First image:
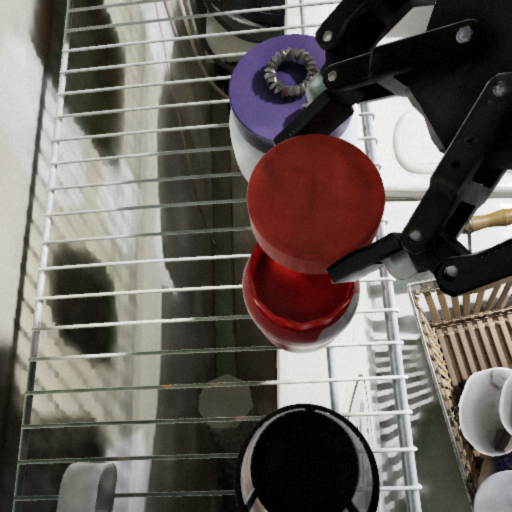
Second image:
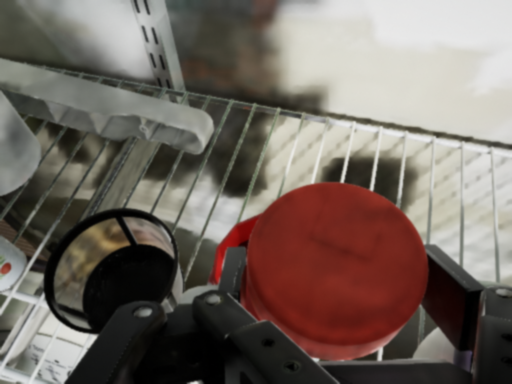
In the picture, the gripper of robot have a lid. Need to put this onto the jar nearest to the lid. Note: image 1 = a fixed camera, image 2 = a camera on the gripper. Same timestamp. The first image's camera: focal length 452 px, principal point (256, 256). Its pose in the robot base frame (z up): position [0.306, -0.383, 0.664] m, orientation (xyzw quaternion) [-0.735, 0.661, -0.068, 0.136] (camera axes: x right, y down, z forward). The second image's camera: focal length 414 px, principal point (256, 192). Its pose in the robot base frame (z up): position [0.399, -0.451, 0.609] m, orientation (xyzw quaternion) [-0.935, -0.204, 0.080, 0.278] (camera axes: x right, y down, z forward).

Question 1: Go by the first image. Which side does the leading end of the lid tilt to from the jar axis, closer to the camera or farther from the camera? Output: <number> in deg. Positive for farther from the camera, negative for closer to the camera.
-0.4

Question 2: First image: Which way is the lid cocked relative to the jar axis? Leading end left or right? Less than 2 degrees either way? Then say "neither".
neither

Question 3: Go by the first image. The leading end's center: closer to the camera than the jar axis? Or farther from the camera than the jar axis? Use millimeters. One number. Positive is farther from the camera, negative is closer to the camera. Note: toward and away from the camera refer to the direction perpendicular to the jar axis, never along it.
25

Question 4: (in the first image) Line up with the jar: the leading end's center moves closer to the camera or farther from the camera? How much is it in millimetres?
25 mm closer
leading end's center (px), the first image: (313, 212)
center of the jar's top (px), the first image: (301, 270)
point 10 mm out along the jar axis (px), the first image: (301, 265)
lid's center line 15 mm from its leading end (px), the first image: (314, 200)
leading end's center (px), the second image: (328, 276)
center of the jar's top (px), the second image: (275, 265)
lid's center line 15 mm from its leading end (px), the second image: (333, 261)
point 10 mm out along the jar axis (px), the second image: (275, 256)
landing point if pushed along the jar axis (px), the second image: (323, 294)
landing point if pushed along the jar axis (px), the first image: (312, 227)

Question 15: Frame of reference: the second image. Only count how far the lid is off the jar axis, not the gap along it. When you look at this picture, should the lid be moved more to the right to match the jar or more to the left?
left

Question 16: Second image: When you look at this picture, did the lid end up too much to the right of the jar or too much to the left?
right
